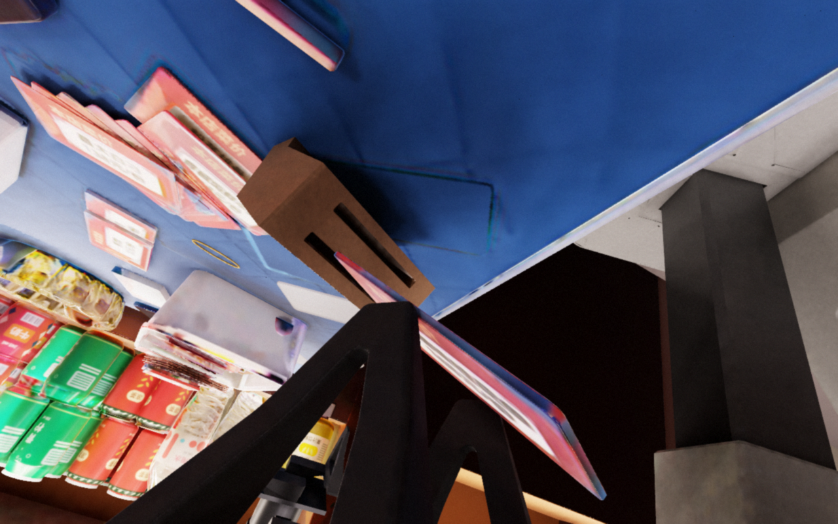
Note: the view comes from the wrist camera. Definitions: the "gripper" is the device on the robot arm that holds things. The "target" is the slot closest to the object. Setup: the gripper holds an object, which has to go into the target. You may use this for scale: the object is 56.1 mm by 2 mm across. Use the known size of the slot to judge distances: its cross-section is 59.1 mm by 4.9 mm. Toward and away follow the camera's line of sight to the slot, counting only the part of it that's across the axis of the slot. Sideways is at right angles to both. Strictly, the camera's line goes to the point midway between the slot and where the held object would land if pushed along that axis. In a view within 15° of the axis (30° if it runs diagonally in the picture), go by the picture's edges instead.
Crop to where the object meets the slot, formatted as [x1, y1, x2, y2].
[230, 4, 750, 524]
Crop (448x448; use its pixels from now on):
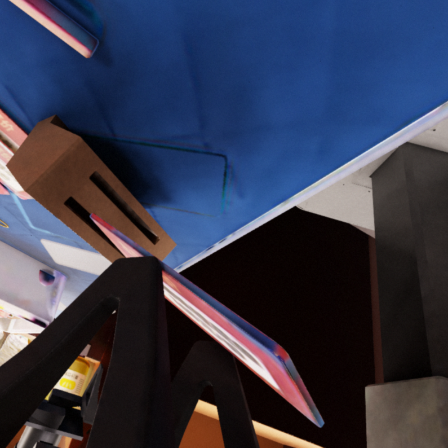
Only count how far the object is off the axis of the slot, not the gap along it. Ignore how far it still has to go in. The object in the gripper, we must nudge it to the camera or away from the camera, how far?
Away from the camera, 4 mm.
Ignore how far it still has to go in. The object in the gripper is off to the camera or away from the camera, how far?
To the camera, 4 mm.
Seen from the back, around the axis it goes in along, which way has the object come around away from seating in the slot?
Clockwise
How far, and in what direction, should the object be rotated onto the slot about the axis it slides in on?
5 degrees counterclockwise
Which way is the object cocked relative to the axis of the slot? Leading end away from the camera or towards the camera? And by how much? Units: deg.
0°
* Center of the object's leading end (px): (126, 254)
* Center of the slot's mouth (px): (106, 235)
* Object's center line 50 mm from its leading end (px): (201, 313)
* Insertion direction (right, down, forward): [-0.54, -0.36, 0.76]
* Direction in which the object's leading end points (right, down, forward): [-0.58, -0.32, 0.75]
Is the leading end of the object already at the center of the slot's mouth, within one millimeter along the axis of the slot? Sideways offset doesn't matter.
No
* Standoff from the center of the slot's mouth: 28 mm
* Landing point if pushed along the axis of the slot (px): (101, 230)
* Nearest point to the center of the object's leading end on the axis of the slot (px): (131, 259)
